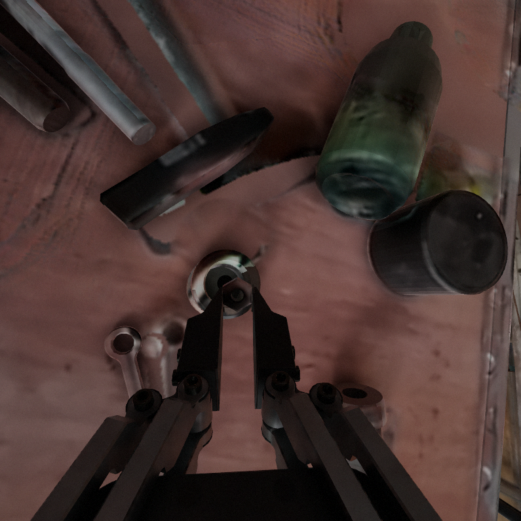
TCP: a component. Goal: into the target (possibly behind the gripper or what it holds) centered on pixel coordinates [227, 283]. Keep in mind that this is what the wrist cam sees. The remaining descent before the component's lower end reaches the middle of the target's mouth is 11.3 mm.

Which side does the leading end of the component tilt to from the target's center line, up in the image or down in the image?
up

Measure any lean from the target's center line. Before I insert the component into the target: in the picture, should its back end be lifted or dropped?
Lifted

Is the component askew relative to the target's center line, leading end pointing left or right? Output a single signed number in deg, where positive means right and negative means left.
+12

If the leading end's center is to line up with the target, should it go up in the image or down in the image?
up

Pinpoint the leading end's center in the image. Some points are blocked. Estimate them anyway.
(237, 292)

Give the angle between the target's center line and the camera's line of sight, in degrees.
11

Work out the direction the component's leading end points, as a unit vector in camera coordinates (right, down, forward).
[-0.07, -0.03, 1.00]

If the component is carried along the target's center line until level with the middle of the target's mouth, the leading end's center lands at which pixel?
(232, 292)

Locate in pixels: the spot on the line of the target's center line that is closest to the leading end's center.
(231, 282)
